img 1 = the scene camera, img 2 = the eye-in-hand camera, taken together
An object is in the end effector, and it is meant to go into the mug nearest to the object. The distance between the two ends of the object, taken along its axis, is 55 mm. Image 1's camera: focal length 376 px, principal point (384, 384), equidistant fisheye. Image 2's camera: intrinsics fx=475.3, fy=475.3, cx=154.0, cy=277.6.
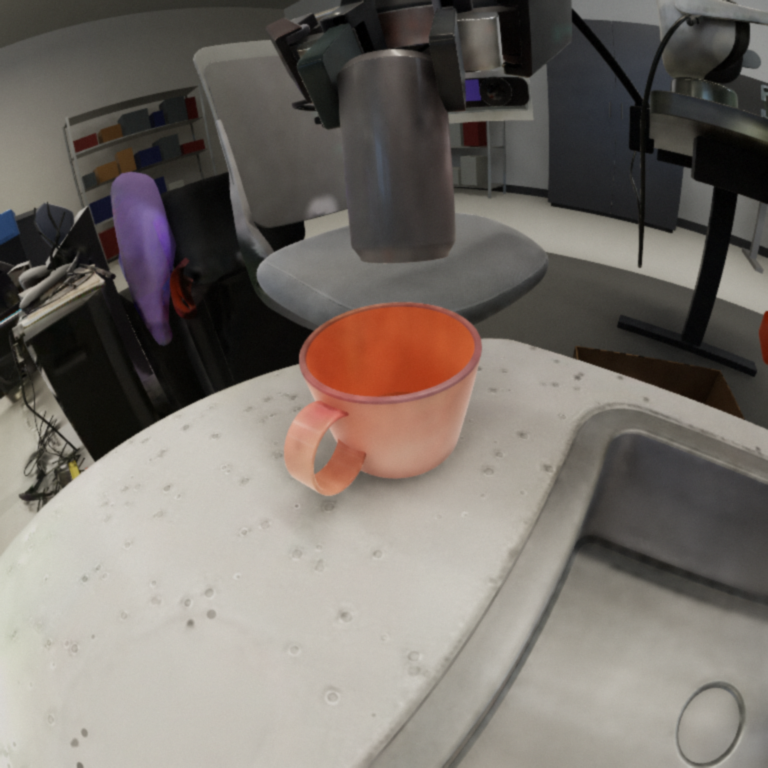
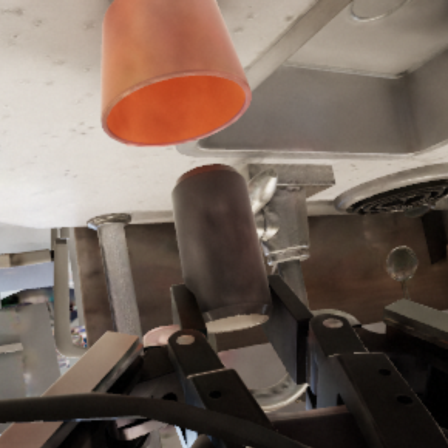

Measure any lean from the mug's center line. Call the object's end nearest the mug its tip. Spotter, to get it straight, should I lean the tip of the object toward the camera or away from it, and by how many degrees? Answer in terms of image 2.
Toward the camera, 11°
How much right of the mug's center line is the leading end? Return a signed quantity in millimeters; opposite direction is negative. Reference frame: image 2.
7
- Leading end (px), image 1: (404, 256)
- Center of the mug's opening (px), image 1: (389, 341)
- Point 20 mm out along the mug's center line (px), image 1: (382, 281)
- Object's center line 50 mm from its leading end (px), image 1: (390, 80)
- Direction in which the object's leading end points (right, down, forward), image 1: [0.08, 0.89, 0.44]
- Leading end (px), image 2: (206, 181)
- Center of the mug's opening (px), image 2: (176, 115)
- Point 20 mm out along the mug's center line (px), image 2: (185, 165)
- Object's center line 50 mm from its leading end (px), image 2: (230, 310)
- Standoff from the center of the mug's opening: 27 mm
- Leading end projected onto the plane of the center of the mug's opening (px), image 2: (194, 112)
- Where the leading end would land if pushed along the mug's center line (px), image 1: (411, 341)
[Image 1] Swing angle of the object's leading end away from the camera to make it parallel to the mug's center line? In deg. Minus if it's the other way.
11
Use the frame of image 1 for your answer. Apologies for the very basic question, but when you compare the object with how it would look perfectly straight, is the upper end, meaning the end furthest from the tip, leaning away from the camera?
Yes
